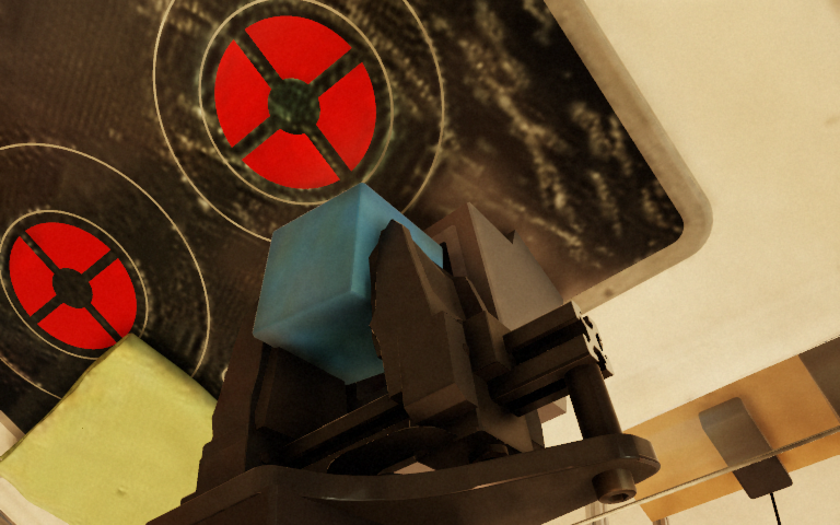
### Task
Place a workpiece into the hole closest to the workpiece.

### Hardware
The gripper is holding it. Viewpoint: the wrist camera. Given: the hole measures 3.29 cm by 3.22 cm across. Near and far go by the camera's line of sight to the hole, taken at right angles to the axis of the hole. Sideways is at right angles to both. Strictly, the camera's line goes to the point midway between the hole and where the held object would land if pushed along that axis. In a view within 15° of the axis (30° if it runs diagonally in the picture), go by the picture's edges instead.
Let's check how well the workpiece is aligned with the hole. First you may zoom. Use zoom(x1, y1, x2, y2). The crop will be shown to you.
zoom(270, 180, 550, 460)
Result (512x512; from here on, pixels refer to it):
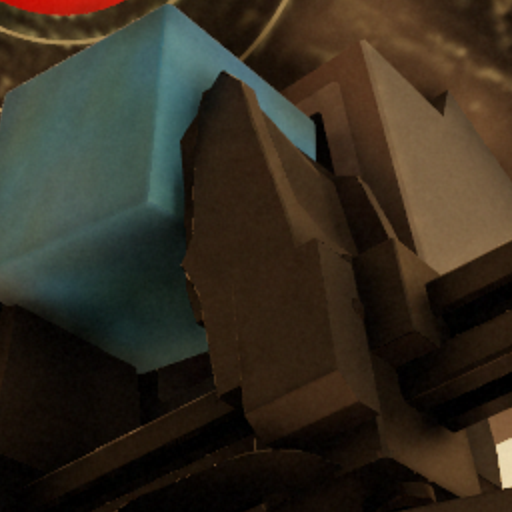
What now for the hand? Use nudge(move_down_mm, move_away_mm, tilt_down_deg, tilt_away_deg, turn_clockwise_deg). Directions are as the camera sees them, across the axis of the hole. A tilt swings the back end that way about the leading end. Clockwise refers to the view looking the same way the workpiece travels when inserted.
nudge(-0.6, 0.1, 0, 0, -10)
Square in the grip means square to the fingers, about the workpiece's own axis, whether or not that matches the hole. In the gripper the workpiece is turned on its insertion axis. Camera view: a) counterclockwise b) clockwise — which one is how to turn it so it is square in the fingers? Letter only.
a
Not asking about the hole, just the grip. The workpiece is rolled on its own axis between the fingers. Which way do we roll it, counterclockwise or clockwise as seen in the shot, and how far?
Counterclockwise, 9°
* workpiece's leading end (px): [230, 249]
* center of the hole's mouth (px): [242, 252]
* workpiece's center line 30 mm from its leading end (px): [70, 142]
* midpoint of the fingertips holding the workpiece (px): [151, 172]
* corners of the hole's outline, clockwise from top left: [146, 217], [320, 109], [362, 296], [159, 405]
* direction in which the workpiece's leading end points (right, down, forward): [0.61, 0.48, 0.63]
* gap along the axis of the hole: 2.3 mm
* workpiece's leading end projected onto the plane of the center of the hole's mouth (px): [240, 256]
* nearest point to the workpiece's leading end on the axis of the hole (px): [231, 245]
